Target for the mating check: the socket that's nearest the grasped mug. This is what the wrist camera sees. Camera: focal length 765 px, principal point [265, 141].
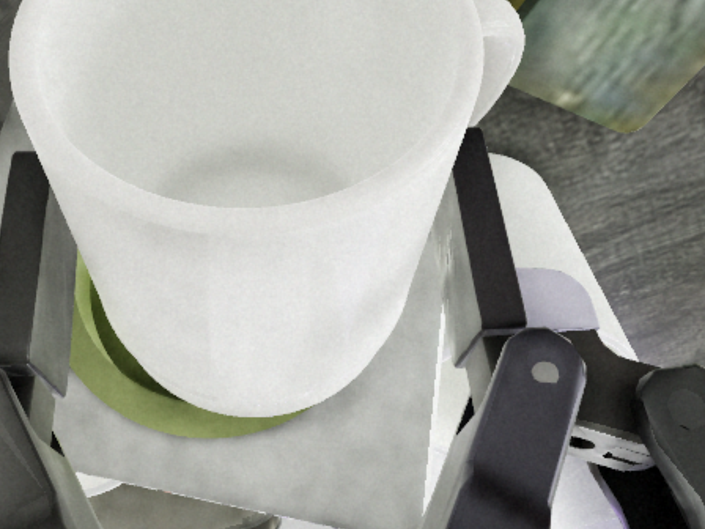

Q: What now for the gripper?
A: Tilt the grasped mug's rear end 2 degrees left and 8 degrees towards the camera, pivoting on its leading end. Move the grasped mug 8.5 mm left and 9.1 mm away from the camera. Then guide it straight in.
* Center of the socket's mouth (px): [215, 254]
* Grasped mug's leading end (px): [255, 276]
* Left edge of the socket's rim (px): [72, 280]
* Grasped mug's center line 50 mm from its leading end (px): [251, 159]
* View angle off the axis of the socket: 19 degrees
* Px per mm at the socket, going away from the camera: 3.8
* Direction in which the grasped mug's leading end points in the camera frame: [0.00, 0.58, 0.82]
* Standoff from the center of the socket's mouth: 5.3 mm
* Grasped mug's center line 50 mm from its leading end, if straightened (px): [247, 196]
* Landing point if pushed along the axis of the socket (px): [255, 283]
